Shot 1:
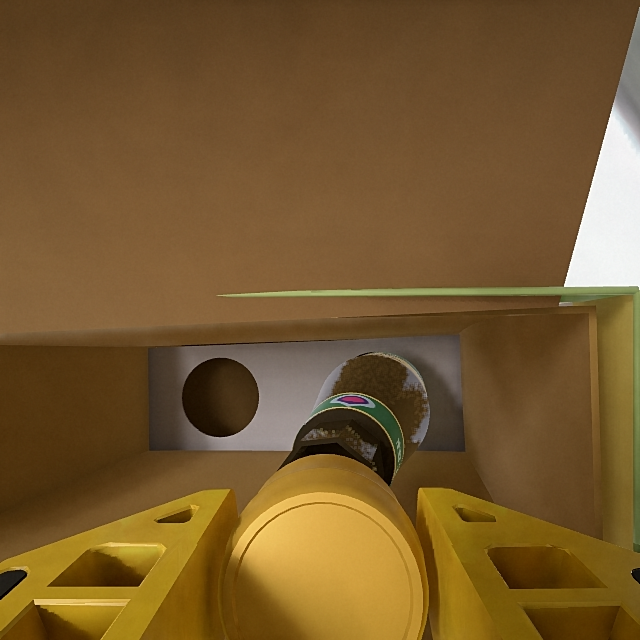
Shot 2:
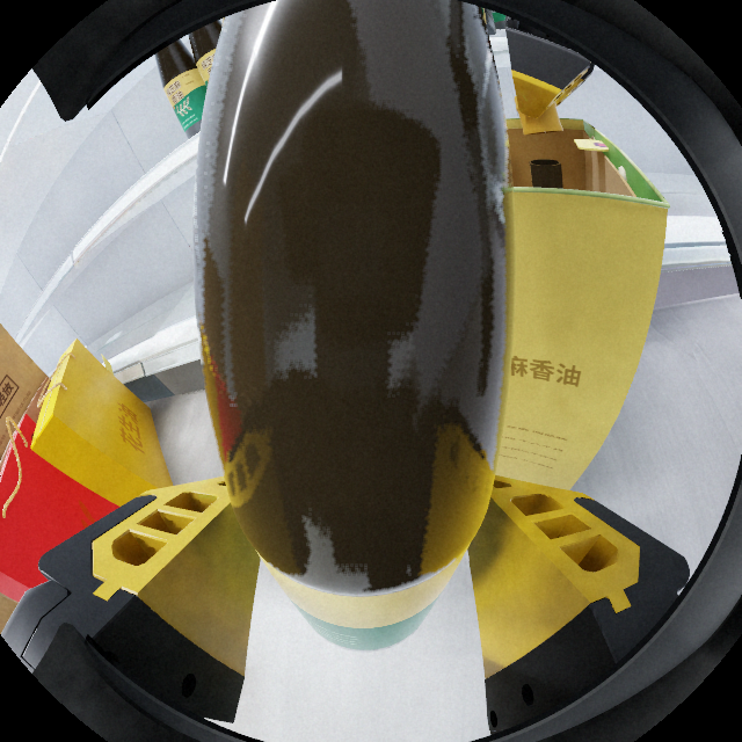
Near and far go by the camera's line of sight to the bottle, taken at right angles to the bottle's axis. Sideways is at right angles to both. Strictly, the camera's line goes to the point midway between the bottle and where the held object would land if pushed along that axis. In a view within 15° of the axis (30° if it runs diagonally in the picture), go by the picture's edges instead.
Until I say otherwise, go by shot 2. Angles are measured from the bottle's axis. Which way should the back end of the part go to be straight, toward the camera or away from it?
Toward the camera, by 10°.
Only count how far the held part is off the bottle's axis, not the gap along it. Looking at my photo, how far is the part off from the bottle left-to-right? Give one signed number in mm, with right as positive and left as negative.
+2 mm
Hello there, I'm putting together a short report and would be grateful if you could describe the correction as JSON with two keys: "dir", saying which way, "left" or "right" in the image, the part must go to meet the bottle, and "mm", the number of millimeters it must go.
{"dir": "left", "mm": 2}
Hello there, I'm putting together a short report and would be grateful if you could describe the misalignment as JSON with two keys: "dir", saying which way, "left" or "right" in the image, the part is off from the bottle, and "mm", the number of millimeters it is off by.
{"dir": "right", "mm": 2}
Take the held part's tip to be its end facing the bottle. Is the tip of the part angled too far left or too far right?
Too far right
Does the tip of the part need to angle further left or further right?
Further left
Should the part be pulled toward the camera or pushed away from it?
pulled
